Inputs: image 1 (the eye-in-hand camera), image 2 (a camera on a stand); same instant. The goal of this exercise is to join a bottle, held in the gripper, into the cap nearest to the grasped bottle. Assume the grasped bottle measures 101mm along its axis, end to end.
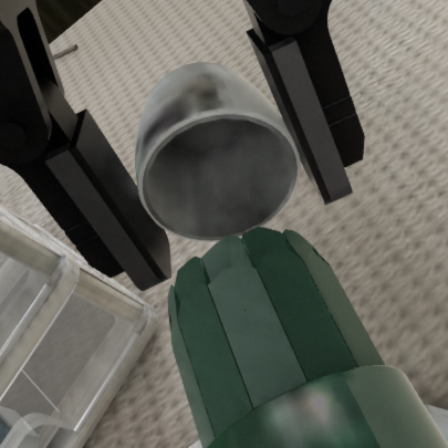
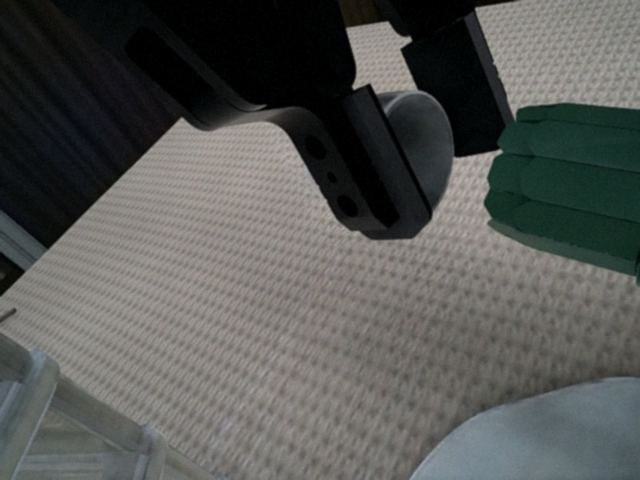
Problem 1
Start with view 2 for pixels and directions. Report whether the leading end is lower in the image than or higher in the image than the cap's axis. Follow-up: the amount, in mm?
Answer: 1.1 mm lower
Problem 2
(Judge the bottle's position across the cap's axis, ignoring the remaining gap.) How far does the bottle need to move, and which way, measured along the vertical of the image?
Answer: 1.1 mm toward the top
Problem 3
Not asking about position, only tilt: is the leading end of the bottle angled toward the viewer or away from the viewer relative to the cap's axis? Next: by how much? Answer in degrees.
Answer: 9° toward
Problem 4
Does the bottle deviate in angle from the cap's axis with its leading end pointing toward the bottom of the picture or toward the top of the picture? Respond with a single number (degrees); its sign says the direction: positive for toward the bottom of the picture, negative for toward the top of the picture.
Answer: -7
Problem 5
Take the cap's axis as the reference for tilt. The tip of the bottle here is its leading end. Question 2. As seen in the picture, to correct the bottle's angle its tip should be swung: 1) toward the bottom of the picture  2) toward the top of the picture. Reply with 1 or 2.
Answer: 1
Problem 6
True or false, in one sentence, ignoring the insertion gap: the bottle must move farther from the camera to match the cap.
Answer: True, it must move farther from the camera.
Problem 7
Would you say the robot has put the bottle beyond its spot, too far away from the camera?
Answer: No
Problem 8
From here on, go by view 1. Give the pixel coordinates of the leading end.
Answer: [241, 276]
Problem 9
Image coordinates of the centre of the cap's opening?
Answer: [222, 182]
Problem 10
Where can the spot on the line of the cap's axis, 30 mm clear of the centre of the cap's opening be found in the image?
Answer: [250, 273]
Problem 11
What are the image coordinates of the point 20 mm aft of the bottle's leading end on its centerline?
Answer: [279, 365]
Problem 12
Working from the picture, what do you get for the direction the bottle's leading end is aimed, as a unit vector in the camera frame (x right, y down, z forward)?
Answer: [-0.37, -0.71, 0.60]
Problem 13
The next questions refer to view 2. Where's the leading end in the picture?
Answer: [510, 170]
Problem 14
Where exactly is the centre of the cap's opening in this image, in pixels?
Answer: [415, 160]
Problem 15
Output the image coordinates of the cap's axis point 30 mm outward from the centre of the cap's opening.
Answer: [515, 165]
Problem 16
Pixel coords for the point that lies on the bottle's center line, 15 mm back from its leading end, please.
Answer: [578, 182]
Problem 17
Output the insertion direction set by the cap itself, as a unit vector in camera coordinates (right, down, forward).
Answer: [-0.66, -0.16, 0.73]
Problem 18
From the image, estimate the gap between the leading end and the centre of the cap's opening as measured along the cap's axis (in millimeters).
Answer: 29.7
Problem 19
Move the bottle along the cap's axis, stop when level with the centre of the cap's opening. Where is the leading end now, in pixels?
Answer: [411, 164]
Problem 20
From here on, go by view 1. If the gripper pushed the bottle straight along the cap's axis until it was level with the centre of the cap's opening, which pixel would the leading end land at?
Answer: [214, 186]
